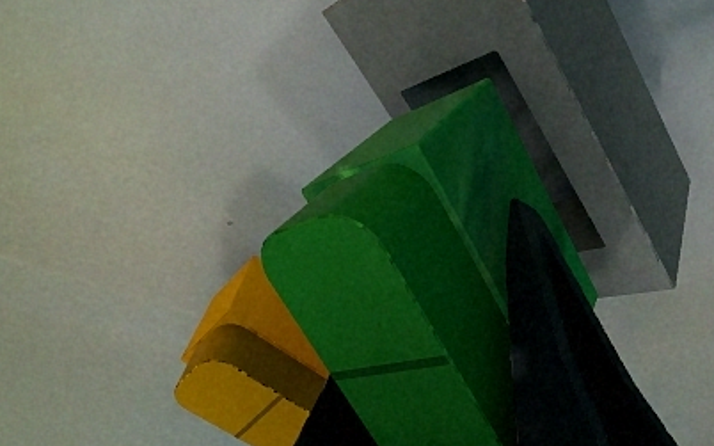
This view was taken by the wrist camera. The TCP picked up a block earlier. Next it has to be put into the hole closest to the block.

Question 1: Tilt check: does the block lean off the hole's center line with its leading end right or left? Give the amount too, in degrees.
Right, 3 deg
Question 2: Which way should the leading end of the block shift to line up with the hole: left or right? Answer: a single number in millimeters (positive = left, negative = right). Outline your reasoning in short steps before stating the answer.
Leading end at [493, 208], hole at [504, 170]
Gap along the axis ≈ 14.9 mm
Pushed straight in, it lands at [511, 174]
Its miss has a component of 8.5 px right
Scale that way ≈ 3.69 px/mm
Offset = 8.5 / 3.69 = 2.3 mm
Answer: 2.3
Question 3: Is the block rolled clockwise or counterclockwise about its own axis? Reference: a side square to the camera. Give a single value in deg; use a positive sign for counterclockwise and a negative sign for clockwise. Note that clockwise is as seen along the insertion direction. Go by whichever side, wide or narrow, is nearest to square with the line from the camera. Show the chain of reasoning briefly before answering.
Across its leading end, its midline runs from [436, 99] to [545, 306]
Square to the camera, that would run from [393, 140] to [597, 278]
So it's rolled about 34° clockwise
Answer: -34
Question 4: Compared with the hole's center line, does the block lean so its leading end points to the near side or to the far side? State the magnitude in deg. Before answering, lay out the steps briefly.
Leading end at [493, 208]
50 mm back along its center line: [404, 341]
If it were straight, that would be at [407, 369]
The difference has a component of 20.0 px to the near side
At about 2.8 px/mm, that's 20.0 / 2.8 = 7.1 mm
Its rear end leans asin(7.1 / 50) = 8° that way, so its leading end points to the far side
Answer: Far side, 8 deg
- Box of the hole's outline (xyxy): [399, 49, 606, 264]
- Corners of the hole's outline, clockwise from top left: [399, 91], [496, 49], [606, 247], [510, 264]
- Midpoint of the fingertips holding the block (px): [466, 223]
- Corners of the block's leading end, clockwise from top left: [388, 120], [489, 76], [599, 296], [496, 315]
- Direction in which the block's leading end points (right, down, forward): [0.37, -0.43, 0.82]
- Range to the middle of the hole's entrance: 16.0 cm
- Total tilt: 9 deg
